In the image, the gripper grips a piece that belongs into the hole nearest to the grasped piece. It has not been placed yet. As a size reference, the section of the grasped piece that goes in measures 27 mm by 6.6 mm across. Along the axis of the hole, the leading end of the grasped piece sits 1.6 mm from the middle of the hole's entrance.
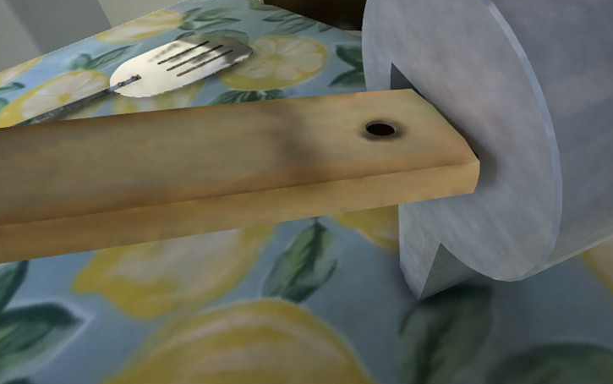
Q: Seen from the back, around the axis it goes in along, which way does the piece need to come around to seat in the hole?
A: Clockwise
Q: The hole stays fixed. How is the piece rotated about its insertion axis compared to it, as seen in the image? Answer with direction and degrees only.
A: counterclockwise 11 degrees
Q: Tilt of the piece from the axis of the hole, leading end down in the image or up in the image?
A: down
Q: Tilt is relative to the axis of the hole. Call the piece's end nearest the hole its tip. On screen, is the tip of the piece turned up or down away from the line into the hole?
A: down
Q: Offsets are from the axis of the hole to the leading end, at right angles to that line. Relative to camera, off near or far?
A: Near
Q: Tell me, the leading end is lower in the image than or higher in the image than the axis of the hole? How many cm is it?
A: lower, 0.30 cm
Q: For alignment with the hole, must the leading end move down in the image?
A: no
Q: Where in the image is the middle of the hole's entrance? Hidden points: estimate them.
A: (426,123)
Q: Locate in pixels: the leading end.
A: (445,132)
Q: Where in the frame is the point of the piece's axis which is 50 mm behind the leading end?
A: (151,167)
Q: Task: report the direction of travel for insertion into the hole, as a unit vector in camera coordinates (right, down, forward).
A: [0.93, -0.31, 0.19]
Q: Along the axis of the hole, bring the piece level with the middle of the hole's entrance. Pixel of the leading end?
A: (453,130)
